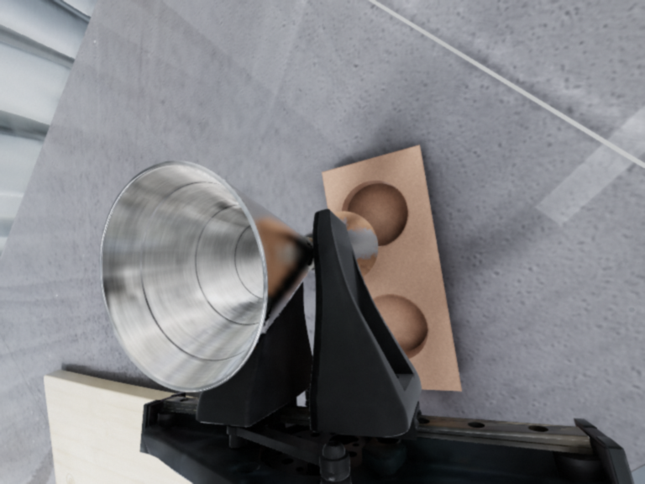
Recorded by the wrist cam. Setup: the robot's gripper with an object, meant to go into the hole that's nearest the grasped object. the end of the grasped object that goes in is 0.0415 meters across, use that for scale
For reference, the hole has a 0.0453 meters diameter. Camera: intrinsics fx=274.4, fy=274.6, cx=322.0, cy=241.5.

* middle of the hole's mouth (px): [373, 214]
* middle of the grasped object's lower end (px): [342, 246]
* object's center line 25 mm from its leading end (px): [327, 249]
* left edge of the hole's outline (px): [341, 214]
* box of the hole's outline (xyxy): [341, 180, 407, 247]
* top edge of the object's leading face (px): [343, 211]
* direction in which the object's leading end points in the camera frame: [0.38, -0.04, 0.92]
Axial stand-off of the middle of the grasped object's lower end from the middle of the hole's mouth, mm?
Hard to tell when looking along the axis: probably 25 to 45 mm. A side view would settle it.
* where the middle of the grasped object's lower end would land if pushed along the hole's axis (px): [357, 243]
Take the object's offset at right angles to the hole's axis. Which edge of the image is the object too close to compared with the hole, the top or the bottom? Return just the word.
bottom
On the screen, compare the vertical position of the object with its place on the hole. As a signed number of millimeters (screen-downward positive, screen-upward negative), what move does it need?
-20.3 mm
